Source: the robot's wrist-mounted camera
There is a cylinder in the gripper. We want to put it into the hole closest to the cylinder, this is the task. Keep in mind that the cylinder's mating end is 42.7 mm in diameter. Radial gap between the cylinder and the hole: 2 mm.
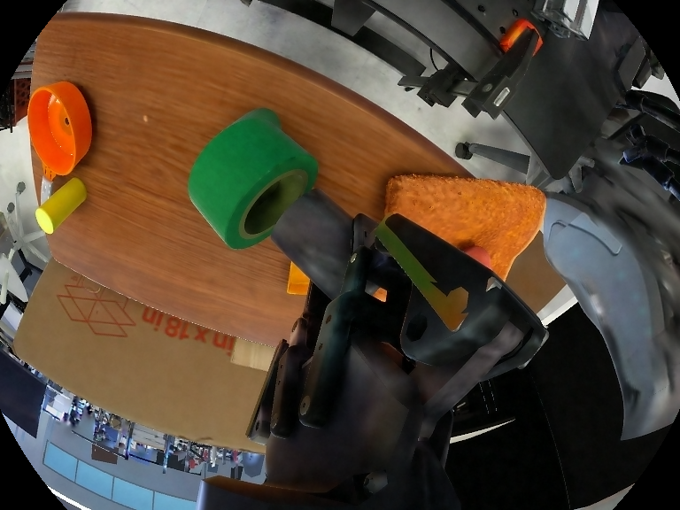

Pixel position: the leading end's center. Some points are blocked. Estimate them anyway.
(297, 216)

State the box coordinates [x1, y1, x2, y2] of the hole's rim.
[244, 174, 303, 234]

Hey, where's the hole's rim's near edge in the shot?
(262, 193)

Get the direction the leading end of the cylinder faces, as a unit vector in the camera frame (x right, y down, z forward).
[-0.73, -0.68, 0.08]

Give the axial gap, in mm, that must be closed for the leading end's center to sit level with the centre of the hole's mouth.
13.9 mm

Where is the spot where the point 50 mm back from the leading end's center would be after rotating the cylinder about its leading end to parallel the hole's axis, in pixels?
(357, 275)

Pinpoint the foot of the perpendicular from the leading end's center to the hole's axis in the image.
(290, 221)

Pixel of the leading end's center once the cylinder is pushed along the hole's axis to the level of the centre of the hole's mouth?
(281, 201)

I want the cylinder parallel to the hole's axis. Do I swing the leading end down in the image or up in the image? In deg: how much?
up, 1 degree

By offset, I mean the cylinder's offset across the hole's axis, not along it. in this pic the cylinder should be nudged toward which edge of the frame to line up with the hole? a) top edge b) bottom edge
b

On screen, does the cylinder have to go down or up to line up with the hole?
Down

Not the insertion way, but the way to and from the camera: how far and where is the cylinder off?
2.6 mm too far from the camera

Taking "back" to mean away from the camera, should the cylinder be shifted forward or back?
forward
